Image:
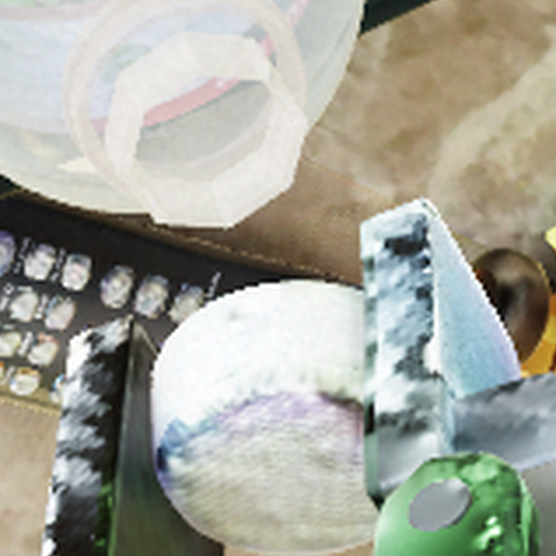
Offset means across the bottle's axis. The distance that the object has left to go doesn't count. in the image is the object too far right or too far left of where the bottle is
too far left

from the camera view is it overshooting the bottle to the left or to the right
to the left

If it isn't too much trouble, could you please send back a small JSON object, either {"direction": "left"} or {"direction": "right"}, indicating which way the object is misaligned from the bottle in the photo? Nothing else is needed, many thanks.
{"direction": "left"}

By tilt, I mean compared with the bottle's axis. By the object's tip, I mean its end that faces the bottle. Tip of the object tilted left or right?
Right

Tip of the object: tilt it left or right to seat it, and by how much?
Left by 16°

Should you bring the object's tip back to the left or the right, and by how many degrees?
The left, 16°

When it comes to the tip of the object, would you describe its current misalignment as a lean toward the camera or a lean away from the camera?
Toward

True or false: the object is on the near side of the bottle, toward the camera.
False
